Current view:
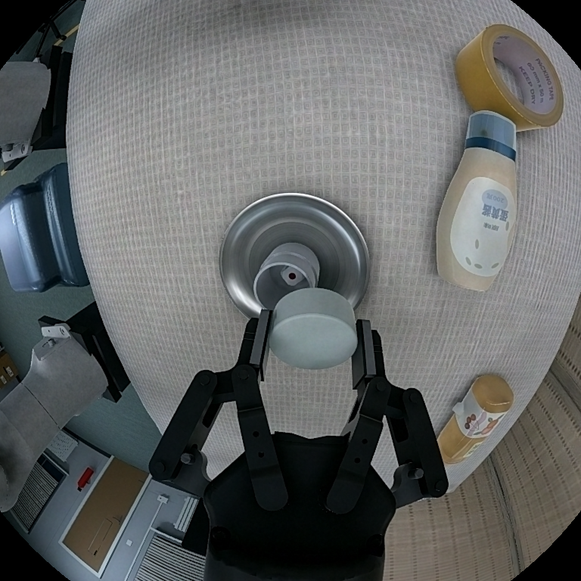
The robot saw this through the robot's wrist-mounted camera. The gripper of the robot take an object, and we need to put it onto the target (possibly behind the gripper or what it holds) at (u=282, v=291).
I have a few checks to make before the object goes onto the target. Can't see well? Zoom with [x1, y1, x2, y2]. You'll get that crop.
[210, 180, 420, 390]
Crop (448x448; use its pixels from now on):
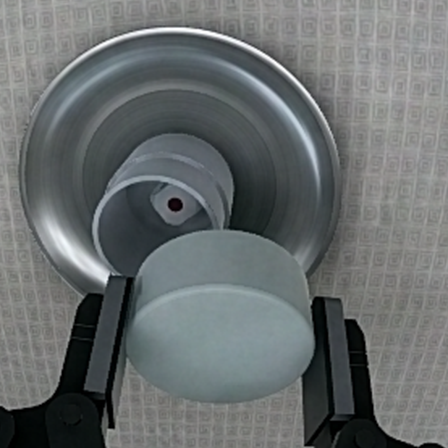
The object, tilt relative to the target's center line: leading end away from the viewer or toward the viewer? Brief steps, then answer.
If it were straight, the object would be seen about 31° from end-on
It's seen about 46° from end-on
Its tail end leans 46 - 31 = 15° away from the viewer, so its leading end points toward the viewer
Final answer: Toward
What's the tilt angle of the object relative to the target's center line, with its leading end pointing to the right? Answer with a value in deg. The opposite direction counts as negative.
-7
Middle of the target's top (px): (154, 237)
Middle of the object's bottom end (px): (221, 295)
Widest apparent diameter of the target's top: 130 px
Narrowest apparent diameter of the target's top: 114 px
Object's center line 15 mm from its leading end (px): (220, 334)
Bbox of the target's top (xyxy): [93, 175, 219, 293]
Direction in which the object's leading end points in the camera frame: [0.09, -0.64, 0.76]
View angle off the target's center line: 27°
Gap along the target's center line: 28.1 mm
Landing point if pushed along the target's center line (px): (227, 254)
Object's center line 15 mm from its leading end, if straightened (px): (216, 323)
